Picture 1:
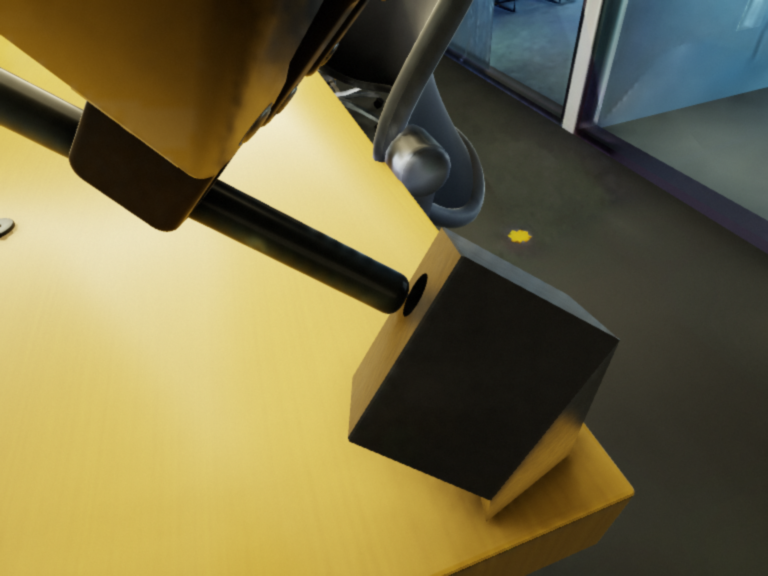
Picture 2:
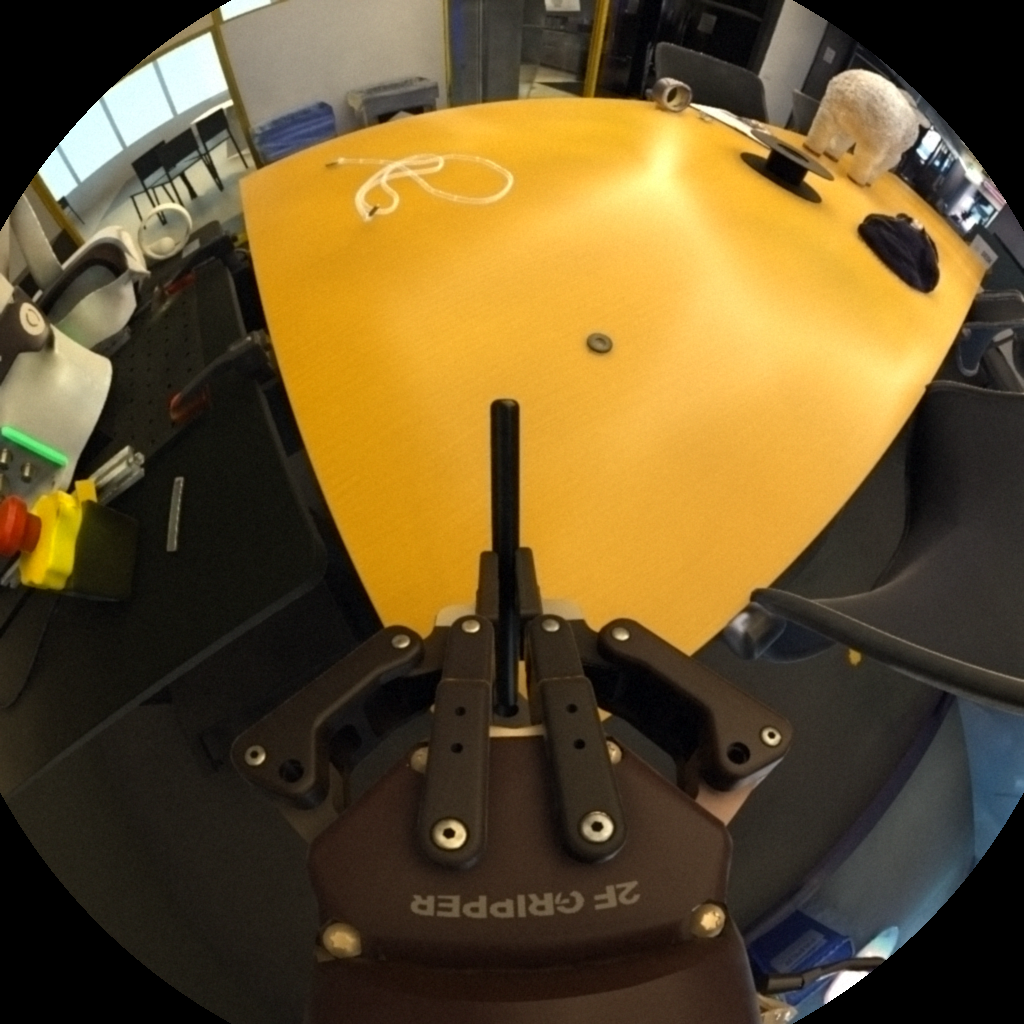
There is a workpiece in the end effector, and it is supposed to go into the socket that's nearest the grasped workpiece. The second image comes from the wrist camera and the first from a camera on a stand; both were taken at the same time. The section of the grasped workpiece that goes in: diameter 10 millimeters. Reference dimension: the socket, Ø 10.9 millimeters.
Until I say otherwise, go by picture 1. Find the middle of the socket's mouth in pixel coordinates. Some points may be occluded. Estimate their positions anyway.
(415, 294)
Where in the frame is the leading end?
(403, 298)
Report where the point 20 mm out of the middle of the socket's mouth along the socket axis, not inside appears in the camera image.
(335, 254)
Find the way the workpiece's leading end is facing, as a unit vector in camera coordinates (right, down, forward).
[0.88, 0.44, 0.20]
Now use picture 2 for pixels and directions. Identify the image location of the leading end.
(507, 702)
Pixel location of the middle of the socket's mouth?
(506, 709)
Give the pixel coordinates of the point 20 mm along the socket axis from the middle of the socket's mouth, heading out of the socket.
(506, 672)
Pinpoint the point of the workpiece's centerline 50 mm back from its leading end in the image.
(506, 600)
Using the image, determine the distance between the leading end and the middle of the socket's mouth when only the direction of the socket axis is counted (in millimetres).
1 mm
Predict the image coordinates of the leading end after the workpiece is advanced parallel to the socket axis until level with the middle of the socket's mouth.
(507, 704)
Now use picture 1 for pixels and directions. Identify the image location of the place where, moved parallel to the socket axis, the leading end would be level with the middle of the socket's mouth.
(408, 301)
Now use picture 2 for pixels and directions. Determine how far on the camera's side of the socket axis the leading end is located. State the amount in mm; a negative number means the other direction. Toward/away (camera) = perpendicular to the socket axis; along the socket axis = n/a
-3
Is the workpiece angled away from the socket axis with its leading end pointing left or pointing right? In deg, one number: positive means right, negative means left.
0
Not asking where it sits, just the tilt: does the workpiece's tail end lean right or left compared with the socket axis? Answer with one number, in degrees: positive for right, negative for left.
0
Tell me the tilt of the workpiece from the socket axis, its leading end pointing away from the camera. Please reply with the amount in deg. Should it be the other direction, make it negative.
0
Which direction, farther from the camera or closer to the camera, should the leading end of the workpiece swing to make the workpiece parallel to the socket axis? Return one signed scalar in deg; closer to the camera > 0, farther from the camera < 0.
0
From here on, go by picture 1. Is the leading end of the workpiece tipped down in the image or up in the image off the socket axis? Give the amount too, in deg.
0°
